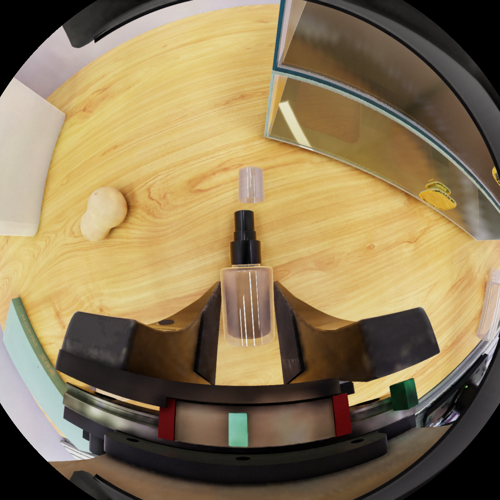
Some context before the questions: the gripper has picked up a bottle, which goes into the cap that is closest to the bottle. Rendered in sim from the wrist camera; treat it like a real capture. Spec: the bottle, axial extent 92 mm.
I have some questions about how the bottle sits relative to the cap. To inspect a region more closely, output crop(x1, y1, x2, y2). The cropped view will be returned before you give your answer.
crop(180, 170, 310, 300)
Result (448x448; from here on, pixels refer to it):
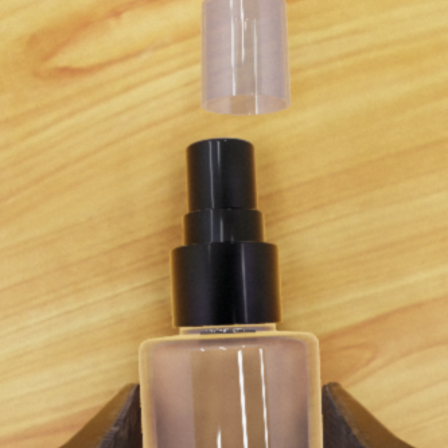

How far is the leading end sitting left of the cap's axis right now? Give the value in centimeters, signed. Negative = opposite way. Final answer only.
+0.56

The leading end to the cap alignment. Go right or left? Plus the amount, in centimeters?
right, 0.56 cm

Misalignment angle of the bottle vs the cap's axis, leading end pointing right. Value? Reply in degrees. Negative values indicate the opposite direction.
-1

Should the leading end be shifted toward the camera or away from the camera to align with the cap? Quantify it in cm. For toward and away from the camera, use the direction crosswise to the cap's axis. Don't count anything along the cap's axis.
away, 0.19 cm

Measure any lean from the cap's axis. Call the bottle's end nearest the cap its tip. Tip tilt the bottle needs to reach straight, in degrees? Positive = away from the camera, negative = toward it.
-5°

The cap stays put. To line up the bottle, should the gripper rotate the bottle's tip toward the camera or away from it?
Rotate the tip 5° toward the camera.
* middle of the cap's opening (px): (245, 105)
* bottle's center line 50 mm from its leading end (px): (230, 386)
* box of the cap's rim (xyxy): [205, 95, 287, 114]
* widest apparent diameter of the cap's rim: 82 px
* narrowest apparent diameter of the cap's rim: 19 px
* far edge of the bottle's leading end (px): (220, 154)
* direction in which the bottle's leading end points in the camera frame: [-0.04, -1.00, 0.07]
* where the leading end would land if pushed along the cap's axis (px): (219, 103)
